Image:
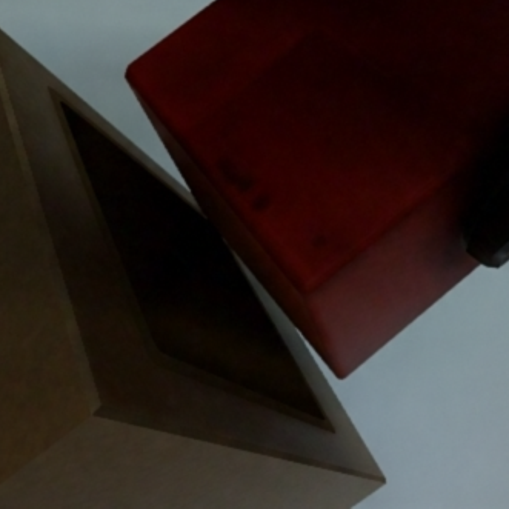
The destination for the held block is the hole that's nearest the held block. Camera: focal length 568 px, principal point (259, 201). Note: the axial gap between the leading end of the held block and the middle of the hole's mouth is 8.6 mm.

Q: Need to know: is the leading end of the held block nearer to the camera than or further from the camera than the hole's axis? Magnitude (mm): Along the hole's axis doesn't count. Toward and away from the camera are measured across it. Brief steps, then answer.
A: Leading end at (234, 239), hole at (197, 266)
Gap along the axis ≈ 8.6 mm
Pushed straight in, it lands at (195, 269)
Its miss has a component of 3.5 px nearer to the camera
Scale that way ≈ 1.43 px/mm
Offset = 3.5 / 1.43 = 2.4 mm
Answer: Nearer, 2.4 mm
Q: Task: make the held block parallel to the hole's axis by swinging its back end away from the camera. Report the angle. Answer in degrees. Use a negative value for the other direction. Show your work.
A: If it were straight, the held block would be seen about 80° from end-on
It's seen about 94° from end-on
Its back end leans 94 - 80 = 14° further from the camera, so its leading end points nearer to the camera
Answer: -14
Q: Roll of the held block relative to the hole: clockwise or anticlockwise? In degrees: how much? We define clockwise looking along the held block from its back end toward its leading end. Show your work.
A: Across its leading end, its midline runs from (163, 152) to (326, 350)
Matched to the hole, that would run from (170, 163) to (322, 342)
So it's rolled about 9° anticlockwise
Answer: Anticlockwise, 9°
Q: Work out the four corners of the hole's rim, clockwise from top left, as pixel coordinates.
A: (56, 95), (216, 227), (327, 421), (157, 350)
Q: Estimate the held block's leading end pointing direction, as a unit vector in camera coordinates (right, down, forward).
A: [-0.79, 0.60, -0.14]
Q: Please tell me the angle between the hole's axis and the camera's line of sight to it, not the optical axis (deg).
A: 76°
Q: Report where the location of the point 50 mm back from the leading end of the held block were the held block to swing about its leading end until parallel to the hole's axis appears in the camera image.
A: (473, 54)
